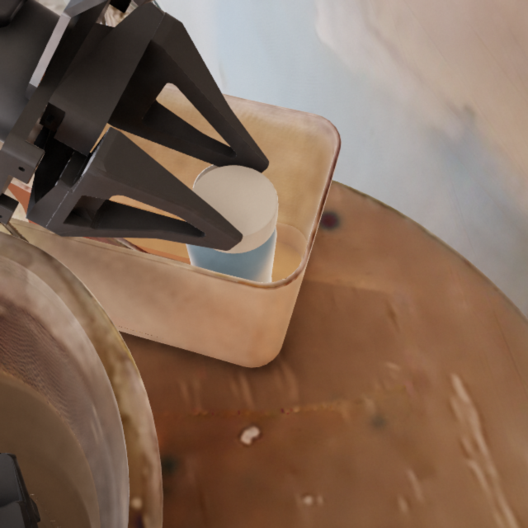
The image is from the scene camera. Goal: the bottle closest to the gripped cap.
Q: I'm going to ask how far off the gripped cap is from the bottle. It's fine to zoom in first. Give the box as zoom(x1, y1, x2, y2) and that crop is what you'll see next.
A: zoom(130, 130, 330, 330)
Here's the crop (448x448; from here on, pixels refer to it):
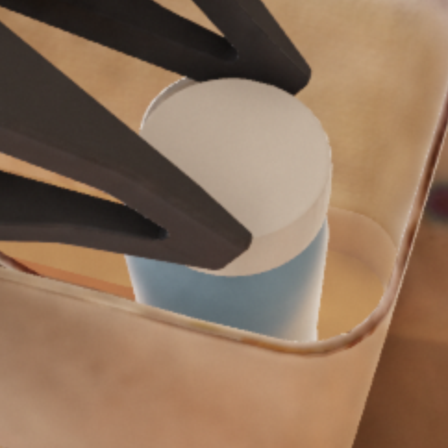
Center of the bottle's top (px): x=219, y=131
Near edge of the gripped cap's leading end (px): x=237, y=276
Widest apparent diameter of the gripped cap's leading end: 194 px
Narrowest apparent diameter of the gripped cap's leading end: 160 px
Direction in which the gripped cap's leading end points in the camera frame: [-0.02, 0.50, 0.87]
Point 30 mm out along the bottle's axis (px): x=213, y=41
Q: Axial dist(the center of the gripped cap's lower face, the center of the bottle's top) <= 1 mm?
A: Yes
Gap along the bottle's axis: 1 mm
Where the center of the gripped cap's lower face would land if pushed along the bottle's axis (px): x=233, y=196
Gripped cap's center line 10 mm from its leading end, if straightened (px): x=231, y=166
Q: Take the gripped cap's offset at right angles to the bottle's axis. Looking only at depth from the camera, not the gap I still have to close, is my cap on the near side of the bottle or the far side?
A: It's on the near side.
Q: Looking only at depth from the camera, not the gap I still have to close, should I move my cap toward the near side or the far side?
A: Toward the far side.
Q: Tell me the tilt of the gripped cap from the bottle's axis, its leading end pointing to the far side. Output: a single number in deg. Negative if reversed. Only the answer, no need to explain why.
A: +1
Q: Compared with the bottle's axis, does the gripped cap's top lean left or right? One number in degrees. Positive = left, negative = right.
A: -1
